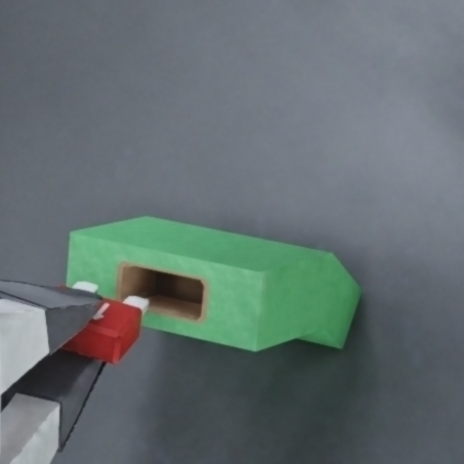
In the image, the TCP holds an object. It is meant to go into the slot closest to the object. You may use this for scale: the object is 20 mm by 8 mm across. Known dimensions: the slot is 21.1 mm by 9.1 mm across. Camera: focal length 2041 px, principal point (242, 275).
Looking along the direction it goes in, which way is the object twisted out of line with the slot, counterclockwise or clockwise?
It's twisted 9° clockwise out of line.
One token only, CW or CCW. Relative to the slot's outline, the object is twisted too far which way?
CW
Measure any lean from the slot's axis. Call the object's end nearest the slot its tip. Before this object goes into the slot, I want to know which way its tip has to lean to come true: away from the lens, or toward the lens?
Toward the lens
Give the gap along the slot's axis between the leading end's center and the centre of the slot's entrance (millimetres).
5.3 mm
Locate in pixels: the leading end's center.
(116, 291)
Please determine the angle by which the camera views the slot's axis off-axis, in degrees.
33 degrees
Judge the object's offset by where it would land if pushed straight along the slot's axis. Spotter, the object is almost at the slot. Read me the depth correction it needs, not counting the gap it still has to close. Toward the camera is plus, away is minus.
+8.0 mm
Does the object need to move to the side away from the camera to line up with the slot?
No
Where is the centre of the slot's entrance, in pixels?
(161, 292)
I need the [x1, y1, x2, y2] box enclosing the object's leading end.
[82, 278, 150, 303]
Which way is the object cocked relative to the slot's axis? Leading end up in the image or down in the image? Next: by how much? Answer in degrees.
Up, 18 degrees
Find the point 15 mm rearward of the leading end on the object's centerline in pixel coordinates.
(90, 320)
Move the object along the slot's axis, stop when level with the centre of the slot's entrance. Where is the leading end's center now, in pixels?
(129, 287)
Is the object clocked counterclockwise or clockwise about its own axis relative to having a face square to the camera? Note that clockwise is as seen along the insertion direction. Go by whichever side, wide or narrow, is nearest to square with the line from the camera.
Counterclockwise
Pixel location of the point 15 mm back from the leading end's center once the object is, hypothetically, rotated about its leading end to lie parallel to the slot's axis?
(77, 301)
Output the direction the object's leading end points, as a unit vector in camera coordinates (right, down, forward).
[0.31, -0.41, 0.86]
